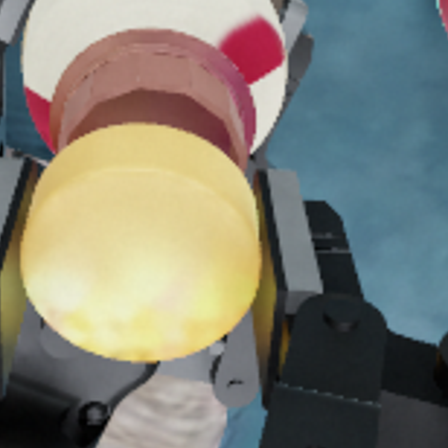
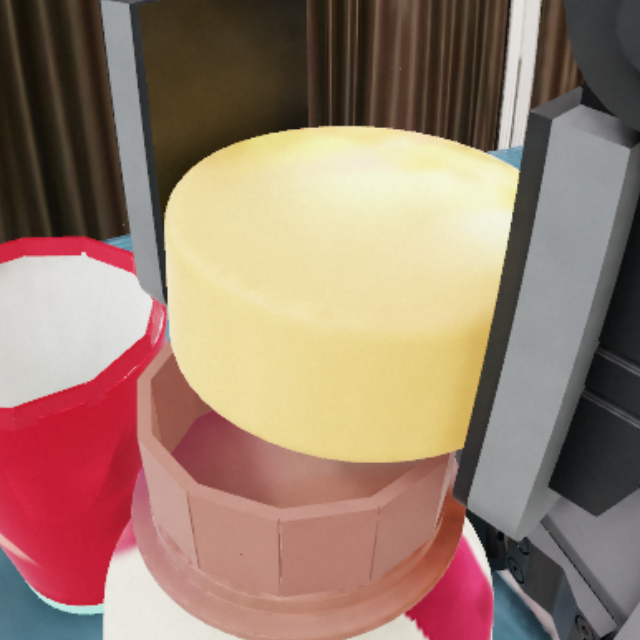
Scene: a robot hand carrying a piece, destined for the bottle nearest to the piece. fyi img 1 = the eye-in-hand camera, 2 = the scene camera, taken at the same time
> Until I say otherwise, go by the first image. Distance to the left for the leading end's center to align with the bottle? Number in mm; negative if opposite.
-0.3
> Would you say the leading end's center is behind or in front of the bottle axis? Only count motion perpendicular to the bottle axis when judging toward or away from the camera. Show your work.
The first image: leading end at [146, 213], bottle at [150, 169]
The second image: leading end at [353, 338], bottle at [300, 387]
Let g be the gap along the axis, d the offset away from the first image's camera, and s the offset to the right in the first image
s ≈ -0.3 mm
In the first image it looks 7.7 mm out along the axis: 0.5 g + 0.87 d = 7.7
In the second image it looks 5.2 mm out along the axis: 0.74 g + 0.48 d + 0.47 s = 5.2
Solving: g = 2.4 mm, d = 7.5 mm
Answer: behind
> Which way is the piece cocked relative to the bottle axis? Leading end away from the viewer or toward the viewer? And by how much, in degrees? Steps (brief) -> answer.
If it were straight, the piece would be seen about 32° from end-on
It's seen about 35° from end-on
Its tail end leans 35 - 32 = 3° away from the viewer, so its leading end points toward the viewer
Answer: toward, 3 deg
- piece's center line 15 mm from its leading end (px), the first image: [143, 268]
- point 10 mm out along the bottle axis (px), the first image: [149, 200]
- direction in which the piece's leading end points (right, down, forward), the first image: [0.01, -0.47, 0.88]
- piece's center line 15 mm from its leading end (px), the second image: [366, 207]
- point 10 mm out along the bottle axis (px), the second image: [300, 306]
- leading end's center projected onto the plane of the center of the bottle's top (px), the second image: [352, 355]
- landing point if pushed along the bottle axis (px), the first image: [146, 207]
